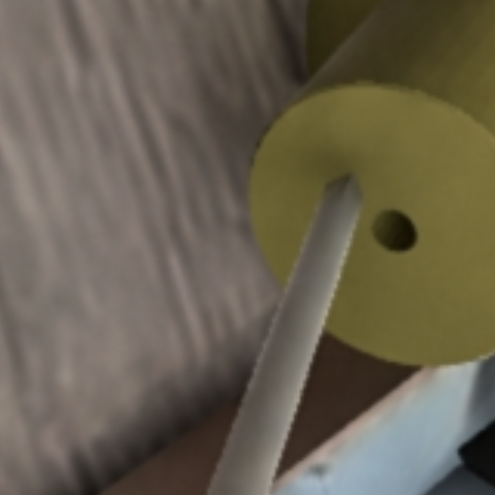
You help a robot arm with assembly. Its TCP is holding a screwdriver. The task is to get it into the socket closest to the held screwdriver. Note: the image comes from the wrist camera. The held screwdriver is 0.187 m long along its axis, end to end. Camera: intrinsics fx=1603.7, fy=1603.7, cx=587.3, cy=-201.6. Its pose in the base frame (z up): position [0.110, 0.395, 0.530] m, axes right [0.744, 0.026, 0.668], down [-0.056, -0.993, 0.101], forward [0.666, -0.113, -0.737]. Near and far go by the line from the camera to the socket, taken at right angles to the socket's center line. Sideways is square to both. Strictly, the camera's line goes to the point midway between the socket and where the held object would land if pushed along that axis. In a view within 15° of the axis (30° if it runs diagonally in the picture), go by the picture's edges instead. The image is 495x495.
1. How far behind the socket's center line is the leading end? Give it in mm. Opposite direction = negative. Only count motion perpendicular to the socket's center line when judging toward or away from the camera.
-3.7
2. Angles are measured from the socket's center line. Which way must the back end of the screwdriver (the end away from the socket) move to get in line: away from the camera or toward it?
Away from the camera
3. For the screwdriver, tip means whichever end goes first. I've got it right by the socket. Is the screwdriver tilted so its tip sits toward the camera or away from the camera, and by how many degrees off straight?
Tip away from the camera, 16°
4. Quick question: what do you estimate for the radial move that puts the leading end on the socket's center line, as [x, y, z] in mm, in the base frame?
[4.0, -7.7, 3.1]
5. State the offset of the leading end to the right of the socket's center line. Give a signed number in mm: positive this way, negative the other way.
-8.4
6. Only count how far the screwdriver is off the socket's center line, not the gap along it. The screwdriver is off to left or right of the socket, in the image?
Left
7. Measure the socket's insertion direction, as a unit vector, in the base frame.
[0.83, 0.22, -0.51]
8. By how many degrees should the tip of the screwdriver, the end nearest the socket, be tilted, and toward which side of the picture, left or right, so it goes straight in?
9° to the right
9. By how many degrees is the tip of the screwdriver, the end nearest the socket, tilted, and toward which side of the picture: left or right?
9° to the left
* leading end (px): (350, 176)
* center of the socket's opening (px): (394, 230)
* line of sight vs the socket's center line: 41 degrees
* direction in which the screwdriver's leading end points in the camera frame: [0.01, -0.20, 0.98]
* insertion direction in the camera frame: [0.29, -0.32, 0.90]
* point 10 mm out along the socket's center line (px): (361, 277)
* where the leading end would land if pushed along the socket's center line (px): (354, 171)
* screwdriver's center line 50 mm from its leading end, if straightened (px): (131, 454)
